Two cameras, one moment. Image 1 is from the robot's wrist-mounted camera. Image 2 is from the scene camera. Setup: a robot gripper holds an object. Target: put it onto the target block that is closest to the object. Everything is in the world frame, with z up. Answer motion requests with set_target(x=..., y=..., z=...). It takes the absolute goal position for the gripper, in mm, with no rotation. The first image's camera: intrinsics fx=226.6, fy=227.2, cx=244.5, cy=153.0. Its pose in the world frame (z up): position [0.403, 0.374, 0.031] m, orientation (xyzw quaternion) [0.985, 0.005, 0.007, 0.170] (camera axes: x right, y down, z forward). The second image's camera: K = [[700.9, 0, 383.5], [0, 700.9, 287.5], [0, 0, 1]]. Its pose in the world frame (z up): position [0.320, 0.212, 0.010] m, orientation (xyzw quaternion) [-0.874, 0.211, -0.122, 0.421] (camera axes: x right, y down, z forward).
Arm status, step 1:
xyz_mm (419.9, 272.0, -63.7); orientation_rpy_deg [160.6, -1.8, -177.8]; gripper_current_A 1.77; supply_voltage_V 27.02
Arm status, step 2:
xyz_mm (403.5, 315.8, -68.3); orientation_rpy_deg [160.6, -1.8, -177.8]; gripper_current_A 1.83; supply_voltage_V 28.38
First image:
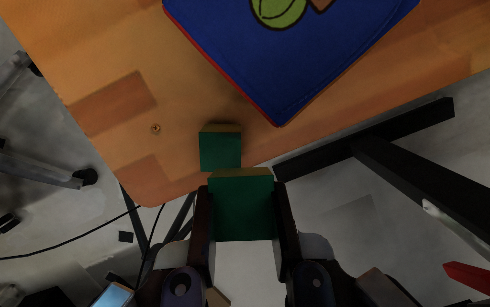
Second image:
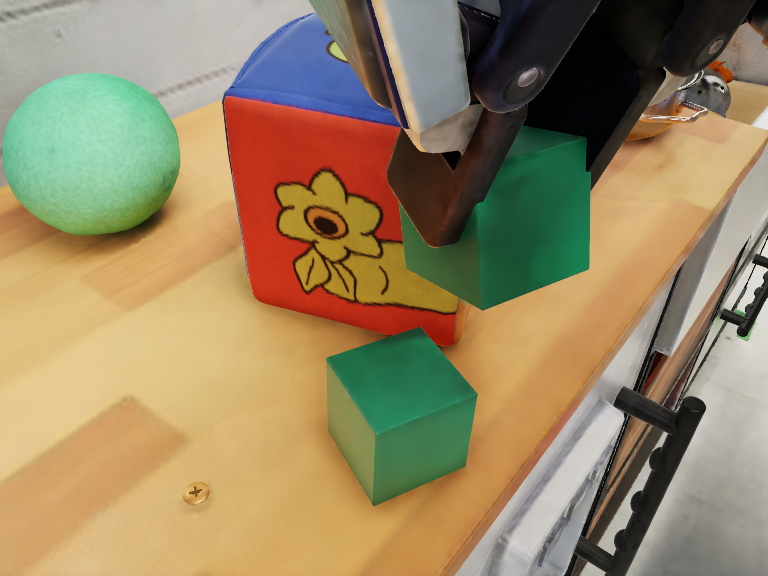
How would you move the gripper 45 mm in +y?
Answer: set_target(x=403.5, y=360.8, z=-68.3)
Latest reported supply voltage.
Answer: 28.38 V
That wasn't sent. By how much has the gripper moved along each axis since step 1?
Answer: (-16.4, 43.8, -4.6)
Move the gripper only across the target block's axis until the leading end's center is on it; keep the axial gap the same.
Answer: set_target(x=387.7, y=327.0, z=-68.3)
